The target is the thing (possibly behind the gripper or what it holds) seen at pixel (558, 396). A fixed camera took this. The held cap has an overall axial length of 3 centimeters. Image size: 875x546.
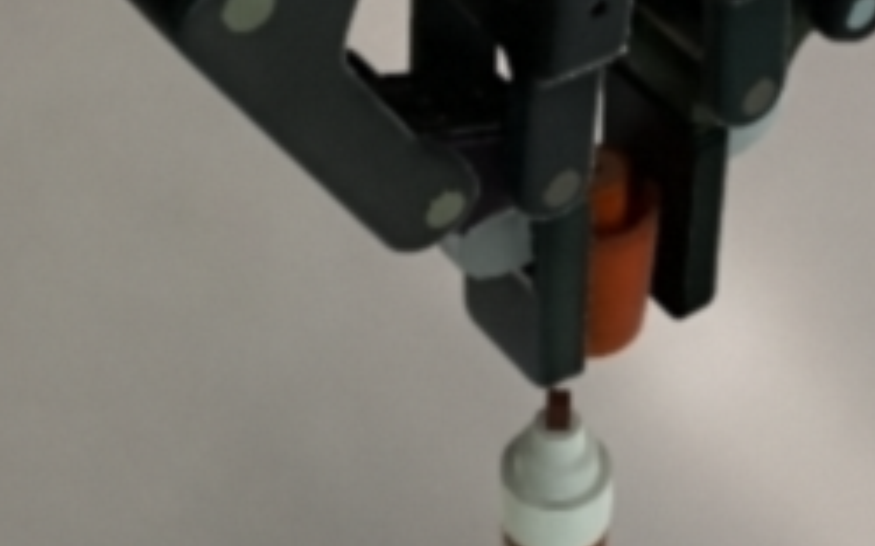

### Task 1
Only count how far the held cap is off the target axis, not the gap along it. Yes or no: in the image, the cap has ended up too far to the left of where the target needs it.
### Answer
No
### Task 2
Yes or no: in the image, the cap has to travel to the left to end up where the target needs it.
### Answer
Yes
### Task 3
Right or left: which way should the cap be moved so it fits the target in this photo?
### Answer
left
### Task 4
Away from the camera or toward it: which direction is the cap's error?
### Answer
Away from the camera.
